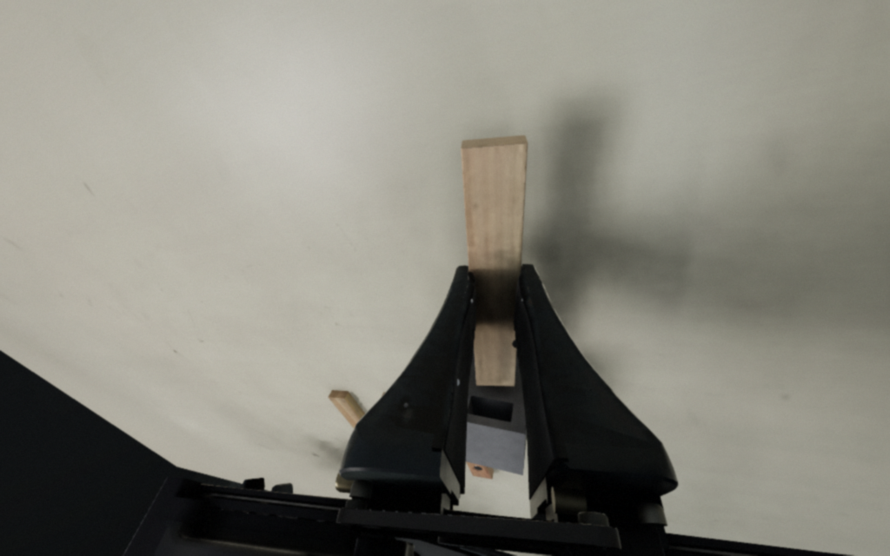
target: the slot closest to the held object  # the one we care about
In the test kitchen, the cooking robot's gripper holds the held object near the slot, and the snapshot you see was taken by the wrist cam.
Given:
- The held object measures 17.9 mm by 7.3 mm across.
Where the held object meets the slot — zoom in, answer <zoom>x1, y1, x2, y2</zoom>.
<zoom>390, 290, 570, 470</zoom>
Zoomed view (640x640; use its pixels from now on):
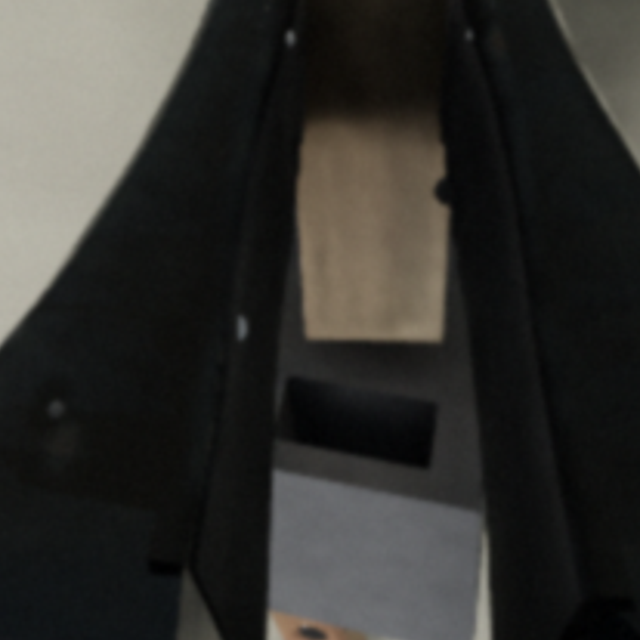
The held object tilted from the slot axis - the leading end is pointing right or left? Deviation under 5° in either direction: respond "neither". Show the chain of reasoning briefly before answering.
Leading end at (373, 318)
50 mm back along its center line: (370, 39)
If it were straight, that would be at (361, 38)
The difference has a component of 9.9 px right
At about 9.34 px/mm, that's 9.9 / 9.34 = 1.1 mm
Its rear end leans asin(1.1 / 50) = 1° that way, so its leading end points left
So: neither
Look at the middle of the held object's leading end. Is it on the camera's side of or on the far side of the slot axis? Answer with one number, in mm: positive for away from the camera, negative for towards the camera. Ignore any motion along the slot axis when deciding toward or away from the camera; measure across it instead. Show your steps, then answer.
Leading end at (373, 318), slot at (355, 420)
Gap along the axis ≈ 4.8 mm
Pushed straight in, it lands at (374, 339)
Its miss has a component of 81.2 px away from the camera
Scale that way ≈ 6.77 px/mm
Offset = 81.2 / 6.77 = 12.0 mm
So: +12.0
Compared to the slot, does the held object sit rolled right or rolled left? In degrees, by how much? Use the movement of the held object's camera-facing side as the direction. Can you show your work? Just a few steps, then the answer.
Across its leading end, its midline runs from (306, 317) to (441, 319)
Matched to the slot, that would run from (307, 306) to (441, 330)
So it's rolled about 11° right
So: Right, 11°
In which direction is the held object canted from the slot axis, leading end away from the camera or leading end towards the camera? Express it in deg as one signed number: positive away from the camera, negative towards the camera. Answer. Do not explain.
0
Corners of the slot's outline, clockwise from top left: (287, 375), (438, 402), (429, 470), (271, 438)
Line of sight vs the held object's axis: 35°
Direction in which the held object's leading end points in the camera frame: [0.10, 0.79, 0.60]
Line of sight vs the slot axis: 31°
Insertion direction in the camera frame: [0.12, 0.79, 0.60]
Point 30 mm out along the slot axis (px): (345, 274)
